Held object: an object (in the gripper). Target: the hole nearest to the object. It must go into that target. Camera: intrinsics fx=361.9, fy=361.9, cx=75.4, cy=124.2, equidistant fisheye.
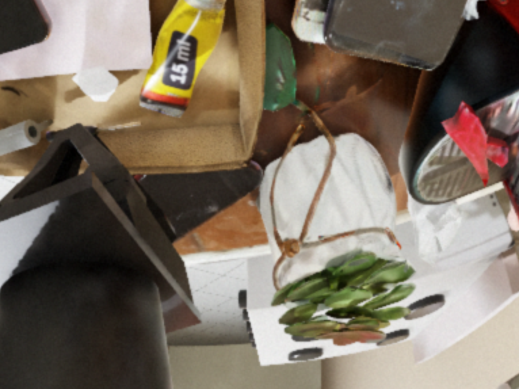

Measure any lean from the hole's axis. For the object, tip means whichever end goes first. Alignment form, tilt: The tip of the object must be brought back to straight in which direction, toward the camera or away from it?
The tip must be brought back 6° toward the camera.
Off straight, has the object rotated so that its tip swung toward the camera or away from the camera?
Away from the camera
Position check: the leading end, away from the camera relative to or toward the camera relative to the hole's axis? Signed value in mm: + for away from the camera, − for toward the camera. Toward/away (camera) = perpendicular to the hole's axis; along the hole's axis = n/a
6.9
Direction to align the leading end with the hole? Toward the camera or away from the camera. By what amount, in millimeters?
toward, 6.9 mm
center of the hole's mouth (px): (32, 131)
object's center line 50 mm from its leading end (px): (123, 126)
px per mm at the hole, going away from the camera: 1.1
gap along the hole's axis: 4.8 mm
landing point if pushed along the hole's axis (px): (42, 138)
